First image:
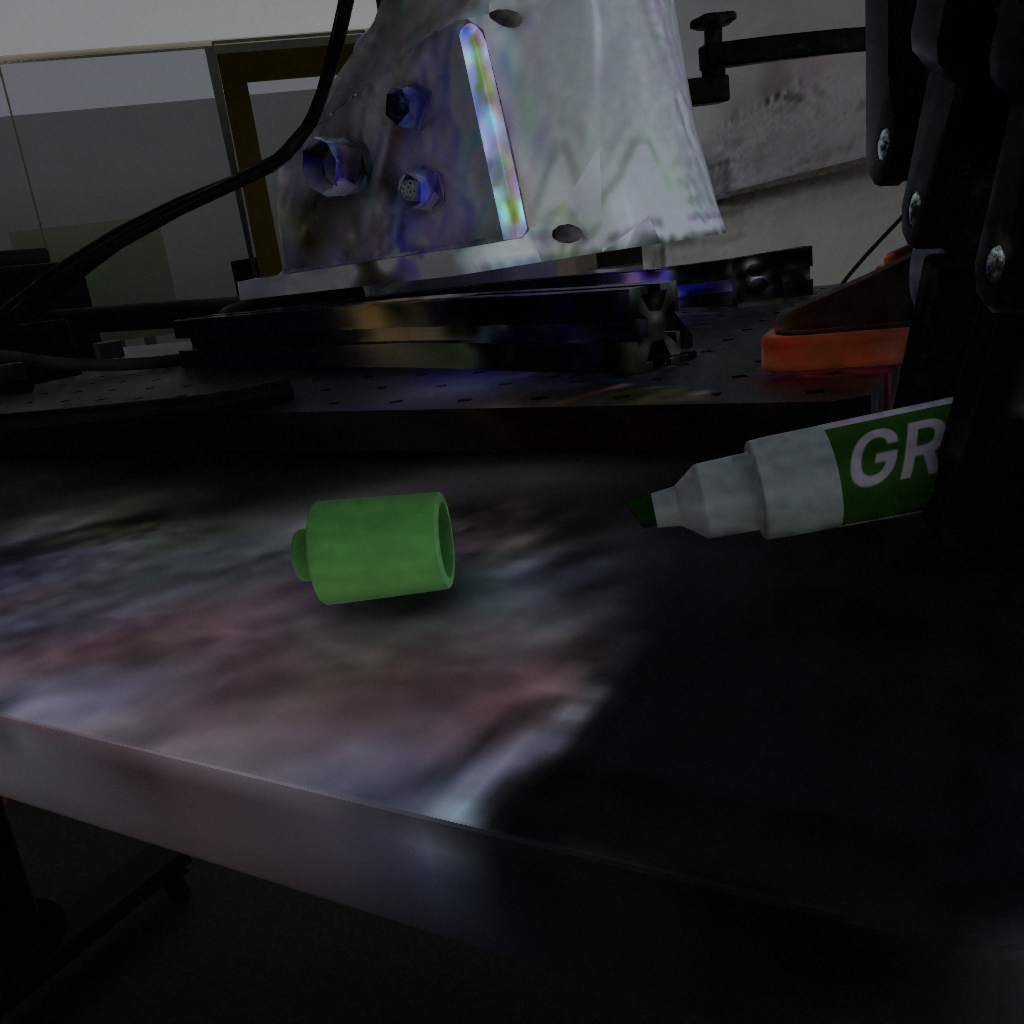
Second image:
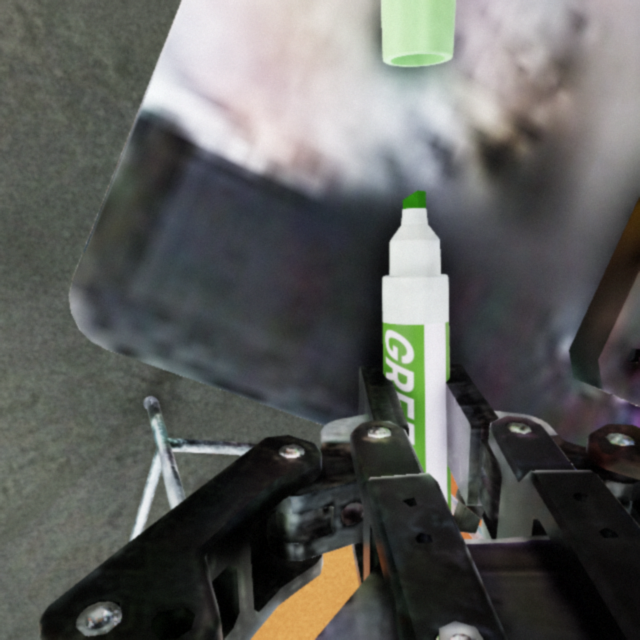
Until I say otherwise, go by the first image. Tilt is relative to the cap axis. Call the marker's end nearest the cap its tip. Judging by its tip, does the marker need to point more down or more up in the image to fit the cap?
up
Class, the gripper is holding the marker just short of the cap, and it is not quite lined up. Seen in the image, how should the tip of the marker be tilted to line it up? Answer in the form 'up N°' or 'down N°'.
up 5°
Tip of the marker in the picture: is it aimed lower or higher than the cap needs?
lower
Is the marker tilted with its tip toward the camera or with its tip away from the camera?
It's tilted 3° with its tip away from the camera.
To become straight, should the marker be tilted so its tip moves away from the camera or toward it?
It should be tilted so its tip moves toward the camera.
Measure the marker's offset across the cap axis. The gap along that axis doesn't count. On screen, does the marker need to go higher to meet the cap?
No
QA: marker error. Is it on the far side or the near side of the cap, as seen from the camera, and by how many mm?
Near side, 1.6 mm
